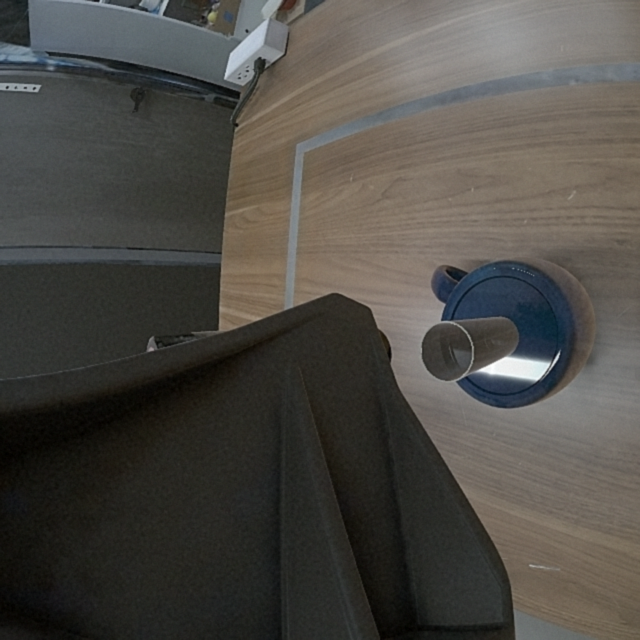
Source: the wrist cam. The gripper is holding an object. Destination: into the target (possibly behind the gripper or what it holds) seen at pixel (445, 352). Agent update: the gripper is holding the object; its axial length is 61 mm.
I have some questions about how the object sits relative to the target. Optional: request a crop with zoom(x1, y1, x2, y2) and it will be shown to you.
zoom(340, 240, 530, 430)
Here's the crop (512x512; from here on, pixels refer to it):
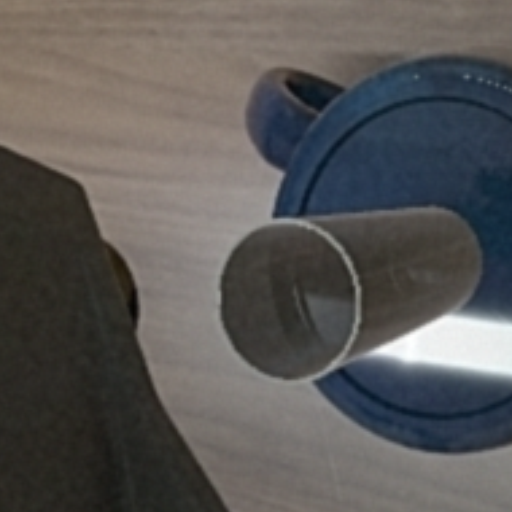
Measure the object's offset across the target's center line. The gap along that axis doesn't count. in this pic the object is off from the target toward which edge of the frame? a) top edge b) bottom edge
a
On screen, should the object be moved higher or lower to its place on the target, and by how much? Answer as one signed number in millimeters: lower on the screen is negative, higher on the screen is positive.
-4.4 mm
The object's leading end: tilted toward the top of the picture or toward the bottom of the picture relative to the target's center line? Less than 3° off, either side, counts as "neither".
neither
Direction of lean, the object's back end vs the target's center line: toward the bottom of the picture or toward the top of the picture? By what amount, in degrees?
0°
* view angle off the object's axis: 40°
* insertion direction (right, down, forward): [0.75, -0.04, 0.66]
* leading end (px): [82, 303]
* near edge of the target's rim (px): [354, 287]
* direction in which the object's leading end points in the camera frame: [0.75, -0.04, 0.66]
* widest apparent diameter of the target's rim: 157 px
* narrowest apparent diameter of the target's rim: 136 px
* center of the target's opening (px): [284, 301]
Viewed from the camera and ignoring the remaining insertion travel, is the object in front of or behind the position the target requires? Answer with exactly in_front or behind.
behind
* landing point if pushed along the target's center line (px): [172, 288]
